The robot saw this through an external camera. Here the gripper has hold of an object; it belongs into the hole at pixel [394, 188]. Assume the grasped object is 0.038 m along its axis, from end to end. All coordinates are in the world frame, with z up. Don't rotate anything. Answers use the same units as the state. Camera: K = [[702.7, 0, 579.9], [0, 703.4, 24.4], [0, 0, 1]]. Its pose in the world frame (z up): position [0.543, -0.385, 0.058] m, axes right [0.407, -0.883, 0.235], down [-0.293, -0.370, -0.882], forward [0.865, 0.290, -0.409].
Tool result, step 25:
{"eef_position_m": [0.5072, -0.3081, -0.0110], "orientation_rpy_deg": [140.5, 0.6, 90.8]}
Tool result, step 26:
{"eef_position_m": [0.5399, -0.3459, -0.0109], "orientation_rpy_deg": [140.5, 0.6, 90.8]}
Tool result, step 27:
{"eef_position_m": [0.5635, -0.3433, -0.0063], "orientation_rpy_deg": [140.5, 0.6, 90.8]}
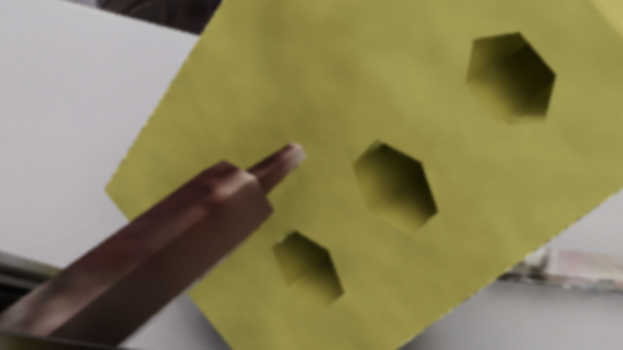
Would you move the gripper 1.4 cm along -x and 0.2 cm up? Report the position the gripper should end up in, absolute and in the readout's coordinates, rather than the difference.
[0.5495, -0.3433, -0.0043]
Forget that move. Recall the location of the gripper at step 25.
[0.5072, -0.3081, -0.0110]
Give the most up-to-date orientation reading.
[140.5, 0.6, 90.8]
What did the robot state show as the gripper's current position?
[0.5635, -0.3433, -0.0063]
